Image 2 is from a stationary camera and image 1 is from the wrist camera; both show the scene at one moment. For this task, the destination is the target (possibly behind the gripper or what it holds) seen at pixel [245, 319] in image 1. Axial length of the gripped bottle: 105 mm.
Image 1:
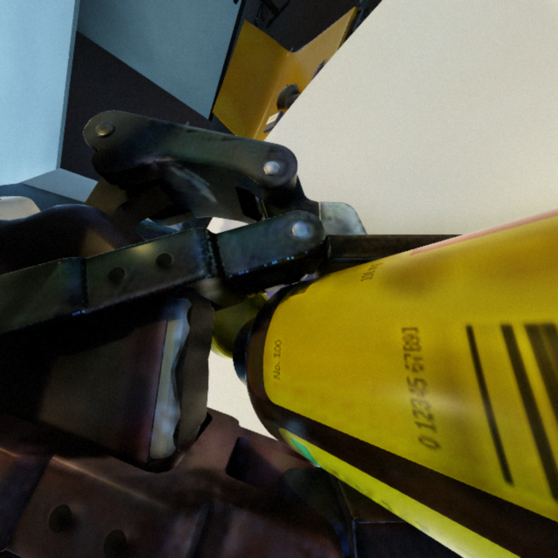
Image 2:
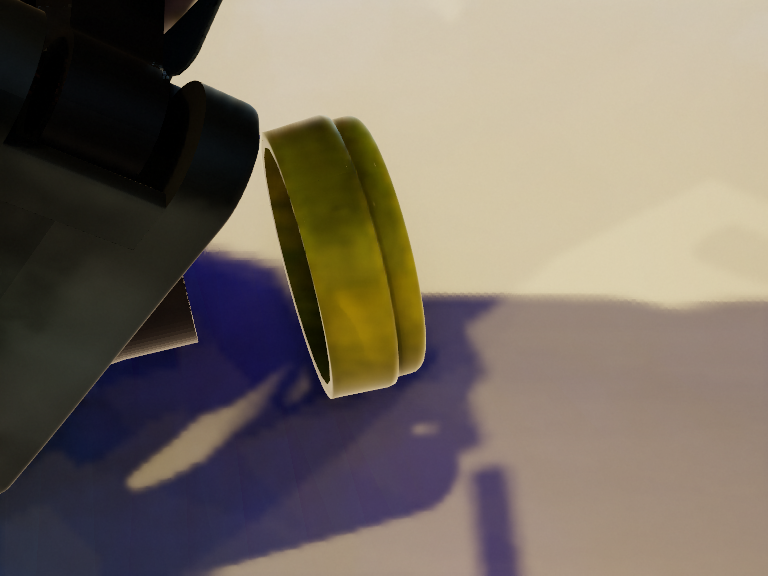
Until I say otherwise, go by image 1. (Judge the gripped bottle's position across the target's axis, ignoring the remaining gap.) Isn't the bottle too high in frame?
No
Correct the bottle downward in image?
No
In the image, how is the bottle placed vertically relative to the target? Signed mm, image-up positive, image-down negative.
-15 mm
